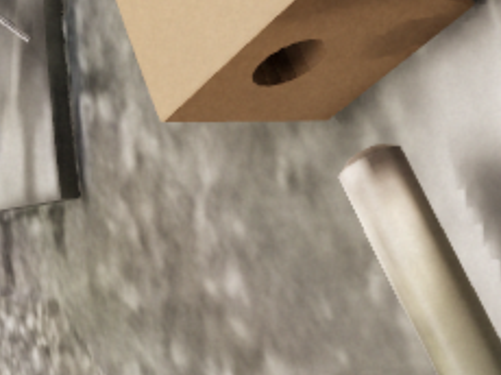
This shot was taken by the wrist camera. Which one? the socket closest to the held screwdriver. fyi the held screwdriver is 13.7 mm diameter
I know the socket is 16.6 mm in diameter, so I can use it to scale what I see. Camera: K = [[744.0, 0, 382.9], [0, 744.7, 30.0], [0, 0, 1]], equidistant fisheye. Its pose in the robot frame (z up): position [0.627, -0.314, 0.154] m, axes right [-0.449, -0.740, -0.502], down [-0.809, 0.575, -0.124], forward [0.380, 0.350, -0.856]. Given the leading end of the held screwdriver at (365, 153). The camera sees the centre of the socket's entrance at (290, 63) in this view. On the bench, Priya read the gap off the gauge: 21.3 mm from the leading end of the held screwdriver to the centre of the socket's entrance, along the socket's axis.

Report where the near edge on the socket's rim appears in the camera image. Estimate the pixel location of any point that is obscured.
(282, 48)
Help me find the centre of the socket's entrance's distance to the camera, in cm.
14.9 cm
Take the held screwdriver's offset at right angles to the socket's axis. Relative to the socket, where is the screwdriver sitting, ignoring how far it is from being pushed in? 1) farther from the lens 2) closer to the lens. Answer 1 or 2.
1
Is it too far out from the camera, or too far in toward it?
Too far out from the camera, 8.3 mm.
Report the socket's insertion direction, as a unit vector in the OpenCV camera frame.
[-0.45, -0.81, 0.38]
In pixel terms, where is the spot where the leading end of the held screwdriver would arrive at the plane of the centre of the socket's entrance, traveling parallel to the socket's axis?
(321, 65)
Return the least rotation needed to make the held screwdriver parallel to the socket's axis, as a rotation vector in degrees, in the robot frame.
[0, 3, 2]
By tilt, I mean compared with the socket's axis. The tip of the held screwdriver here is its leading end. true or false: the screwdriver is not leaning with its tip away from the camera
true
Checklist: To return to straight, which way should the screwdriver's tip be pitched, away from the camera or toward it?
The tip should be pitched 4° away from the camera.
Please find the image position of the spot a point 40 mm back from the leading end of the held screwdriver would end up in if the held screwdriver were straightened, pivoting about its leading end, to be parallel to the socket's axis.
(459, 330)
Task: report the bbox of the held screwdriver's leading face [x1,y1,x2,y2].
[337, 138, 393, 167]
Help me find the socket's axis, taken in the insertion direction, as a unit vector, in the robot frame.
[1.00, 0.00, 0.00]
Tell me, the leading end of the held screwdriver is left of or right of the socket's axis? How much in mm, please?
Right, 5.4 mm
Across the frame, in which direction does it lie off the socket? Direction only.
right
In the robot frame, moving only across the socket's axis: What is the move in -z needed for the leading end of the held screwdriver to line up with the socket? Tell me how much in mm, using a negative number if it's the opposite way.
-9.9
